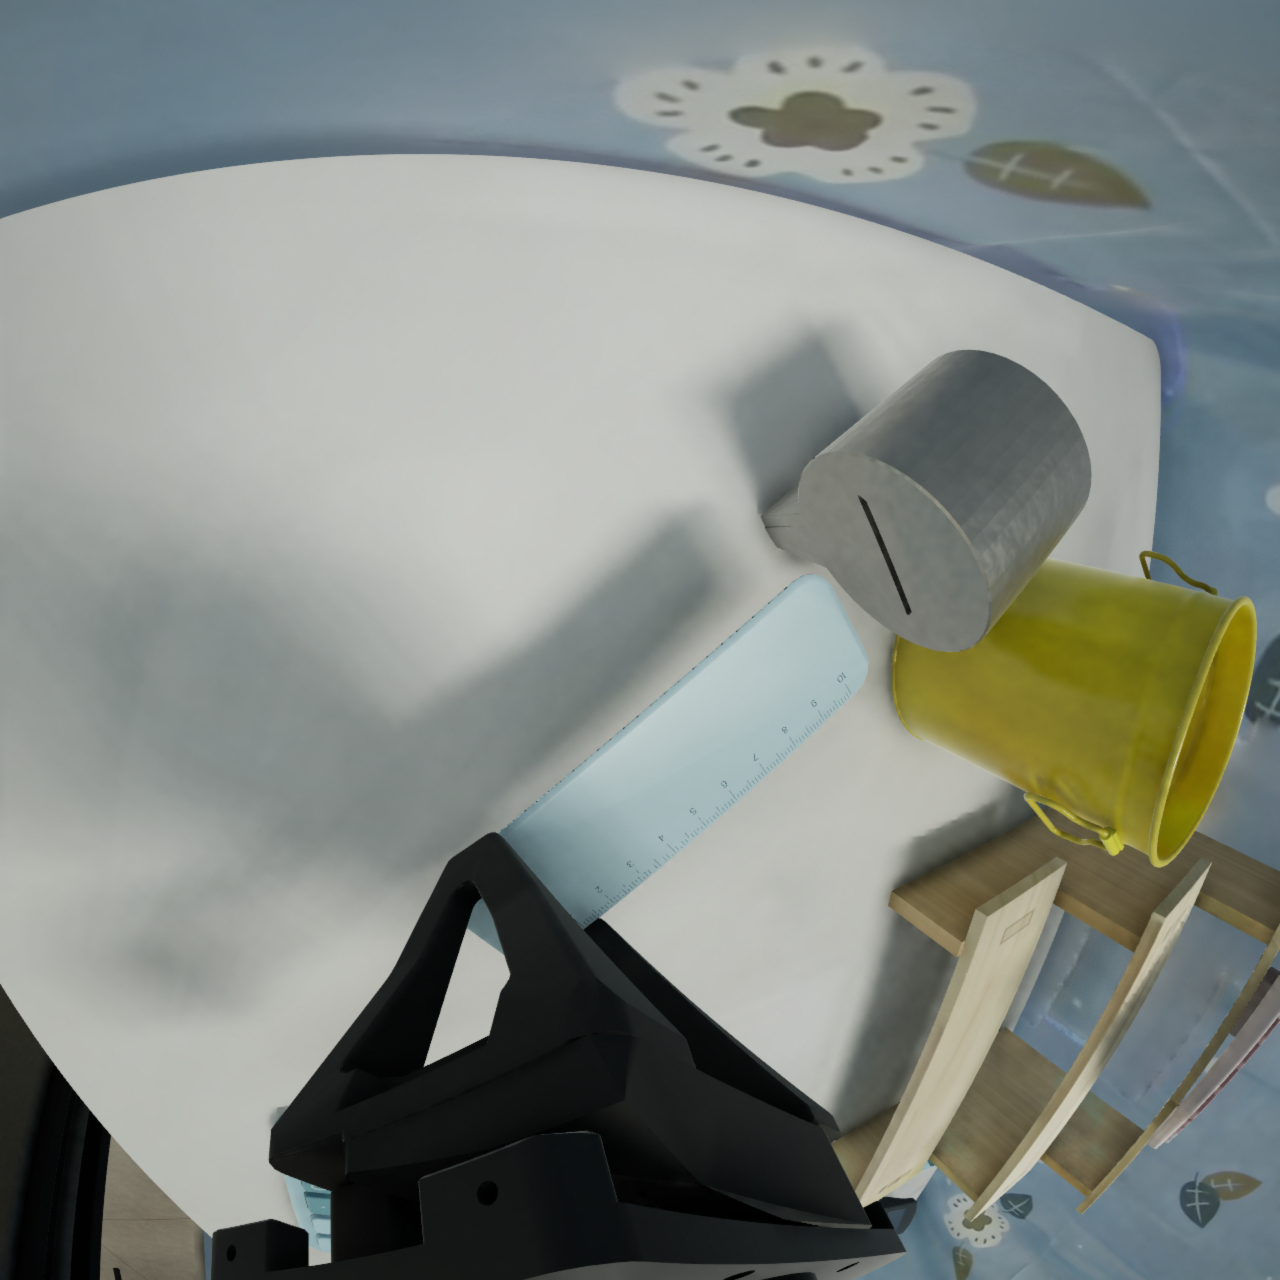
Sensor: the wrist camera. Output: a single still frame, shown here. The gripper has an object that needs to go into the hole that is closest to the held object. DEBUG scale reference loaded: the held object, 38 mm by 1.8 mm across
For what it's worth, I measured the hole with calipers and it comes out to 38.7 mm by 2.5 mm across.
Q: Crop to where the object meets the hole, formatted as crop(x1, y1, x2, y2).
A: crop(350, 390, 990, 1030)
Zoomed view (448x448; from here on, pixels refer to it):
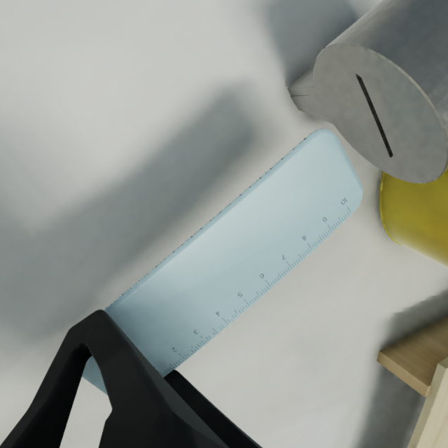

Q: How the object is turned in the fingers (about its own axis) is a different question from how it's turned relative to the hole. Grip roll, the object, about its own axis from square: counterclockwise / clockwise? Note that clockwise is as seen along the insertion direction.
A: Counterclockwise

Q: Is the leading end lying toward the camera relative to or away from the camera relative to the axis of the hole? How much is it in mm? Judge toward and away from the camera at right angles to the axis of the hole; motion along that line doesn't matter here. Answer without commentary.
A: Away, 4 mm

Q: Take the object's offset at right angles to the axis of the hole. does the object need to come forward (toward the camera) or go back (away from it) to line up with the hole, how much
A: forward, 4 mm

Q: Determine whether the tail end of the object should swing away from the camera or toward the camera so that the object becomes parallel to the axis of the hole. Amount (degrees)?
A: Toward, 4°

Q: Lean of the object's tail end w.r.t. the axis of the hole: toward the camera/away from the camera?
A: Away

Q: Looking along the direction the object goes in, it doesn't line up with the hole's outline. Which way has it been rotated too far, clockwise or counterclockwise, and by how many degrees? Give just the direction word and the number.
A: counterclockwise 2
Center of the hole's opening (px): (376, 118)
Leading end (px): (350, 161)
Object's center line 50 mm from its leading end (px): (245, 255)
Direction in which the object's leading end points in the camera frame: [0.76, -0.64, 0.11]
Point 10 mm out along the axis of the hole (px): (359, 134)
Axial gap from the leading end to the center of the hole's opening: 18 mm
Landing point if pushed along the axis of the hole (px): (380, 130)
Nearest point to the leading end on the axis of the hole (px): (345, 148)
